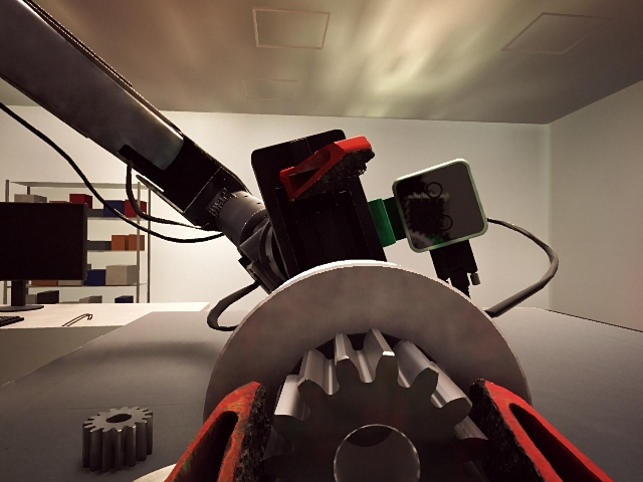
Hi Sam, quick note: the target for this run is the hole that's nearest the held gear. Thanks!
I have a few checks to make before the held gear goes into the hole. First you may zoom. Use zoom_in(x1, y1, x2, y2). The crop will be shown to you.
zoom_in(160, 92, 550, 482)
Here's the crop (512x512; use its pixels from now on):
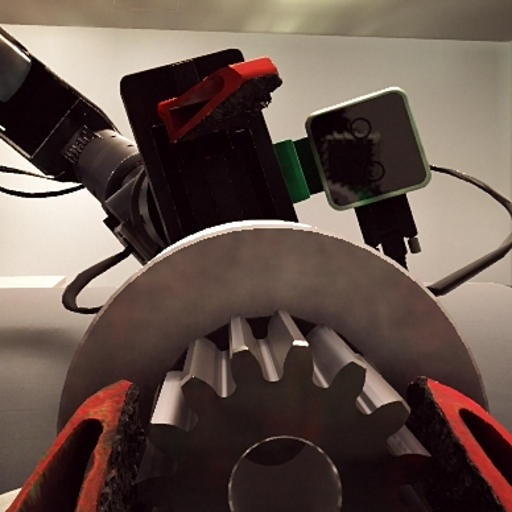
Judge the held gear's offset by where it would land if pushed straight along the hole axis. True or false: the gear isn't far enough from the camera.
True
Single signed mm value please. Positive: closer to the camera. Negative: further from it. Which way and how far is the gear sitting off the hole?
3.9
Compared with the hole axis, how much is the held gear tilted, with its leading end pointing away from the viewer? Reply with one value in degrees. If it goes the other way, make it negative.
0.8
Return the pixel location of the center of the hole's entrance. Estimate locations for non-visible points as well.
[273, 442]
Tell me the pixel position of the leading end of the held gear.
[269, 423]
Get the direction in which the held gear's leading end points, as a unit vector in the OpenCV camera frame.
[0.02, 0.03, 1.00]
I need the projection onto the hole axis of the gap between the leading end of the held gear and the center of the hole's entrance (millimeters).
0.8
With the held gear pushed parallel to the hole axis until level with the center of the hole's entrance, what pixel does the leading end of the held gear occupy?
[268, 422]
